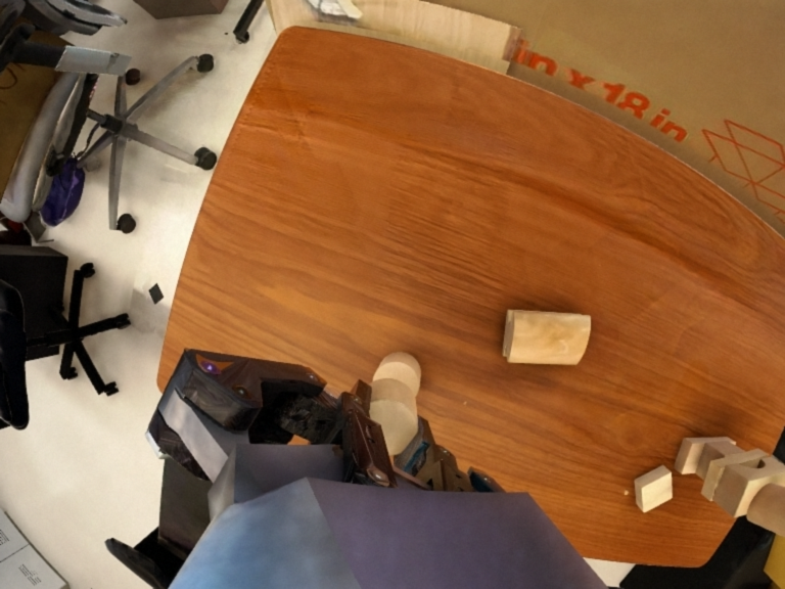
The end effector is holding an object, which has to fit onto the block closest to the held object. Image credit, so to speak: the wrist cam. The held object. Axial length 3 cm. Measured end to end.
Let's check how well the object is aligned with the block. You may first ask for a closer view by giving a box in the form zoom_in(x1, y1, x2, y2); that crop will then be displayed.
zoom_in(320, 340, 430, 450)
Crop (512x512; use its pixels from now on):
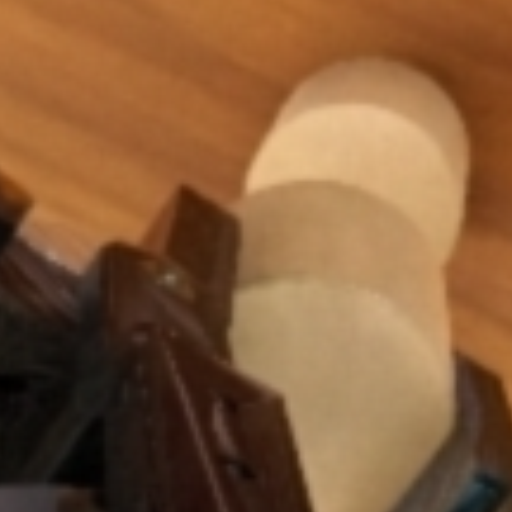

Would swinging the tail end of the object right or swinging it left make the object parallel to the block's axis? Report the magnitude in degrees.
Left, 5.7°

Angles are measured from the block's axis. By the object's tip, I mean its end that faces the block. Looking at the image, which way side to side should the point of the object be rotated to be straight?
Right
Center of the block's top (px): (352, 209)
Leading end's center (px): (314, 298)
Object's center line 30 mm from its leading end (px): (302, 417)
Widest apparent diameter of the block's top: 220 px
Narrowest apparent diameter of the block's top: 207 px
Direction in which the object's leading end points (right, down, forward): [0.03, -0.09, 1.00]
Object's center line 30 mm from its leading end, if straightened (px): (274, 400)
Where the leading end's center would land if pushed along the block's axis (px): (349, 209)
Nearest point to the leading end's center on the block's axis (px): (318, 298)
